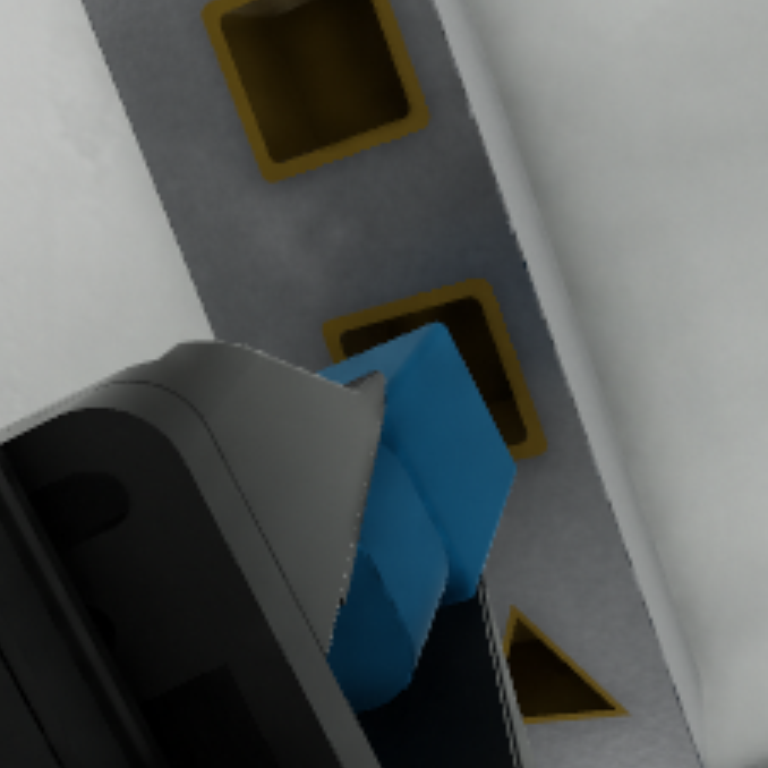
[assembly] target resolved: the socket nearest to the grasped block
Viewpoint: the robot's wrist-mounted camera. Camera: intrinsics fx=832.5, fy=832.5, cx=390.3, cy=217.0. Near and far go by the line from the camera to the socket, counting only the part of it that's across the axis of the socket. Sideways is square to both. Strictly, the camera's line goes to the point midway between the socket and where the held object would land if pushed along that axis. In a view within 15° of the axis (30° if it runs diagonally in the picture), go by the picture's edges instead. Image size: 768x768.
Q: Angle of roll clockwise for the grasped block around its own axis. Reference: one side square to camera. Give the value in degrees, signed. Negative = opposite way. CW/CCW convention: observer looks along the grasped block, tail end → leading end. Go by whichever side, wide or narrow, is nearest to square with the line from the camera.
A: 32
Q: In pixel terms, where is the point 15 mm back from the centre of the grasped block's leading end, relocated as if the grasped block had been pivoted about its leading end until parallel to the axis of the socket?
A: (384, 462)
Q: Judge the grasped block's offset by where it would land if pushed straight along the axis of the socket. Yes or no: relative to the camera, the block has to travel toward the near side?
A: No
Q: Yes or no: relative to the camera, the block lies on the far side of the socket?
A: No
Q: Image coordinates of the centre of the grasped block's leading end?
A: (407, 425)
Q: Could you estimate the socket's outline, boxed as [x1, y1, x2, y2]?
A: [336, 294, 530, 471]
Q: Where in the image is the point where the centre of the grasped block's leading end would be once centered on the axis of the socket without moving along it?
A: (401, 434)
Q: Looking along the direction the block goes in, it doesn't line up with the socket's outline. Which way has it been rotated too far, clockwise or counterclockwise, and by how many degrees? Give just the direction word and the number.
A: counterclockwise 7
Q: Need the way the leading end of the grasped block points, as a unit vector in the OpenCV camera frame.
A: [0.29, -0.19, 0.94]
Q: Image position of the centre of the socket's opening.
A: (431, 386)
